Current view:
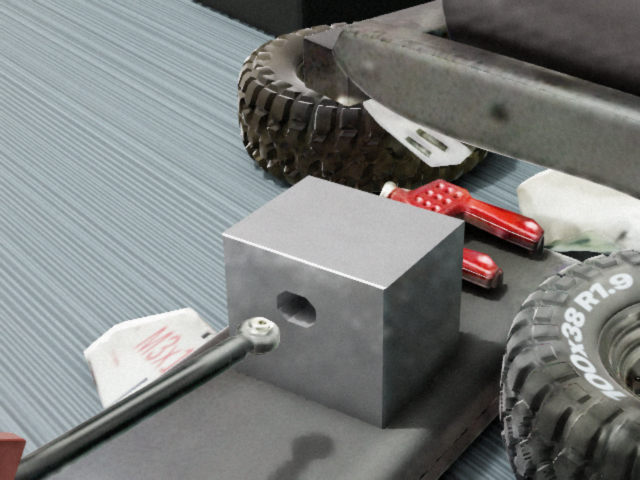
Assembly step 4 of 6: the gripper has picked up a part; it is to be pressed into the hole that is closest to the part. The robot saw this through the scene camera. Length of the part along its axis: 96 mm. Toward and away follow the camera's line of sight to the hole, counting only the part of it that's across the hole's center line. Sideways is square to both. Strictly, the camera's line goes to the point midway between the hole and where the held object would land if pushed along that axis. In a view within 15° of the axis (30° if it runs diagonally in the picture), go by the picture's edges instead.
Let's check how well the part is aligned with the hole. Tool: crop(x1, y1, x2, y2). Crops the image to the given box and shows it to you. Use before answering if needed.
crop(120, 180, 400, 460)
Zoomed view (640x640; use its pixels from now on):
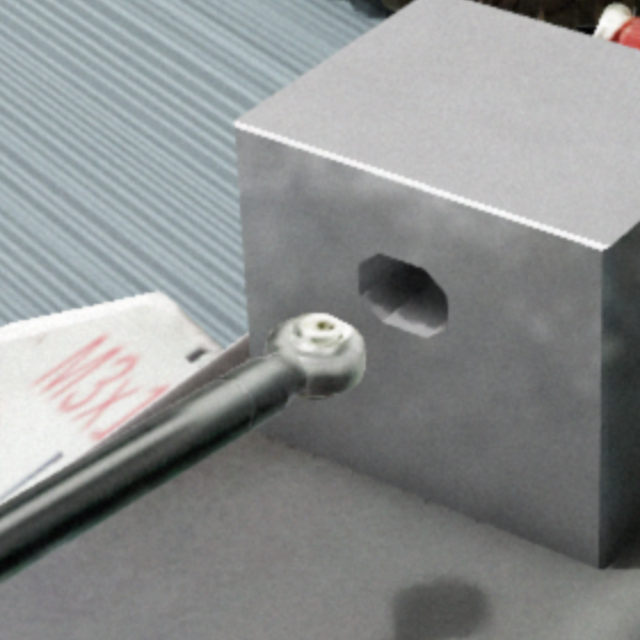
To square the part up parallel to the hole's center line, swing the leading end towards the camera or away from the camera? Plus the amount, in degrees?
towards, 6°
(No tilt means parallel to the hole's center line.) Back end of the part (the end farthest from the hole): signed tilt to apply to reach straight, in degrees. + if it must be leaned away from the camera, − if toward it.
6°
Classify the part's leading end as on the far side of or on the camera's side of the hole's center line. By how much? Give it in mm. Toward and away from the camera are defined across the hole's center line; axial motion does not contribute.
camera's side, 6.9 mm
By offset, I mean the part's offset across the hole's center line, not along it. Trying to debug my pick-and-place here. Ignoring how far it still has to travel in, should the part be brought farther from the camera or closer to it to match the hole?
Farther
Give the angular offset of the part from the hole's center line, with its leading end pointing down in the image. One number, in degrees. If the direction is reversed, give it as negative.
5
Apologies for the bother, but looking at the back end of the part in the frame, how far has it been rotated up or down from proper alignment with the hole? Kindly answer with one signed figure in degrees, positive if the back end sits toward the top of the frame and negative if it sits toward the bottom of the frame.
+5°
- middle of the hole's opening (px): [402, 295]
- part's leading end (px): [344, 338]
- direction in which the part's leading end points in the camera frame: [0.55, -0.30, 0.78]
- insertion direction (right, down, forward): [0.56, -0.42, 0.71]
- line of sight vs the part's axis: 43°
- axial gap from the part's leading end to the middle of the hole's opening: 15.8 mm
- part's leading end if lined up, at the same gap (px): [310, 368]
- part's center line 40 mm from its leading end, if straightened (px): [71, 556]
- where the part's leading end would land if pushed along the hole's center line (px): [436, 264]
